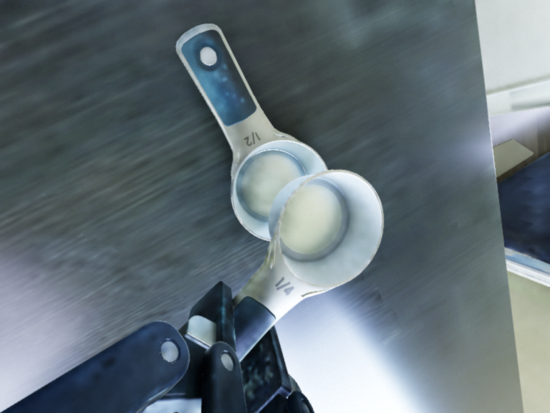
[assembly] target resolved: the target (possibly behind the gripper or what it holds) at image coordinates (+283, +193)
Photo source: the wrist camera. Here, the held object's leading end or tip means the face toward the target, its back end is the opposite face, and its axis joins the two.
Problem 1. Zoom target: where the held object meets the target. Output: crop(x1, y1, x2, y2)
crop(130, 80, 350, 300)
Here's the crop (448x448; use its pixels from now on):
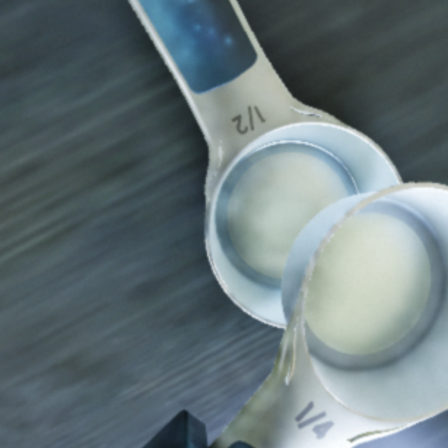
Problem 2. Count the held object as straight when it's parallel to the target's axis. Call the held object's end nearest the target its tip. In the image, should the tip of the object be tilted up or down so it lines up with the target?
up
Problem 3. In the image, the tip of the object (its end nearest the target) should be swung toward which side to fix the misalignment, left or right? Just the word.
right
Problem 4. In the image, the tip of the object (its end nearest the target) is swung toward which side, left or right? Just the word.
left
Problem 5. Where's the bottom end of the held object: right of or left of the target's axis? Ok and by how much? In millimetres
9.4 mm right
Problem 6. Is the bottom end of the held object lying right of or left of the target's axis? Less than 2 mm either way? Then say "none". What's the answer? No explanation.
right
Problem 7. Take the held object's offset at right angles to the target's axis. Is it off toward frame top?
No
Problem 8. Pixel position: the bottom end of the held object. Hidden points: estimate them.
(367, 284)
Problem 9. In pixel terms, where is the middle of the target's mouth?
(312, 230)
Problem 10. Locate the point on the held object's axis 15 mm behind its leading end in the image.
(393, 297)
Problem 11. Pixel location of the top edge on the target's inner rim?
(314, 123)
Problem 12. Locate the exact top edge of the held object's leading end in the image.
(368, 193)
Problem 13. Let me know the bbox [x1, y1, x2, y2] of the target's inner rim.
[209, 124, 405, 325]
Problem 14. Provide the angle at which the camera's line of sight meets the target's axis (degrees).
19
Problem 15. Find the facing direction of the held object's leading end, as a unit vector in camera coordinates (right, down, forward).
[-0.29, -0.16, 0.95]
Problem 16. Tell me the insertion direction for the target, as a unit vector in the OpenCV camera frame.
[-0.23, -0.22, 0.95]
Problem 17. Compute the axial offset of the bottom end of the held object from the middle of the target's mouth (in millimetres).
25.9
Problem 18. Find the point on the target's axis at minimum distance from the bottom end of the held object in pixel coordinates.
(338, 245)
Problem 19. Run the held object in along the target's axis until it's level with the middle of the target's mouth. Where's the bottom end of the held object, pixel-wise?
(338, 263)
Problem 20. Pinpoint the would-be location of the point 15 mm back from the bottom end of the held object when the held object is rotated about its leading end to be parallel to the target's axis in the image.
(390, 301)
